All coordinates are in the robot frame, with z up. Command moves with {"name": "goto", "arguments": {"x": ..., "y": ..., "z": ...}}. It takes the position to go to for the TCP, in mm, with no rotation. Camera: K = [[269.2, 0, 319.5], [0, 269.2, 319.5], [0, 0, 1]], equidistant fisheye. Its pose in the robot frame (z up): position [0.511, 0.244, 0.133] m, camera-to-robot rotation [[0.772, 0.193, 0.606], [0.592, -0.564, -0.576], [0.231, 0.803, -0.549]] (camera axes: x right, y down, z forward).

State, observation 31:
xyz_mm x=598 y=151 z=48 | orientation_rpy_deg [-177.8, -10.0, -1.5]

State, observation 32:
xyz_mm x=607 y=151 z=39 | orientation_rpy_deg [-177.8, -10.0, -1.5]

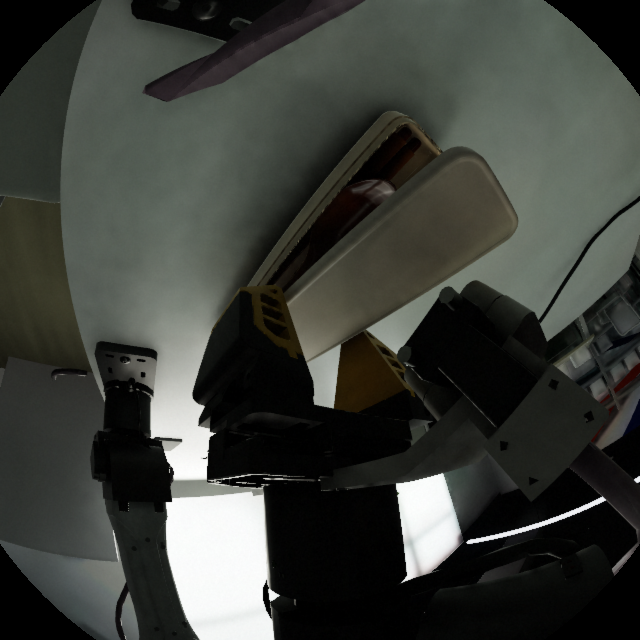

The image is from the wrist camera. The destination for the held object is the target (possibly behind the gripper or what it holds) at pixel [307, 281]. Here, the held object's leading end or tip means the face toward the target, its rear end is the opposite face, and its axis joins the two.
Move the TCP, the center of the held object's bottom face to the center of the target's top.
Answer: {"name": "goto", "arguments": {"x": 608, "y": 149, "z": 9}}
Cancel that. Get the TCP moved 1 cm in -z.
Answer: {"name": "goto", "arguments": {"x": 607, "y": 151, "z": 29}}
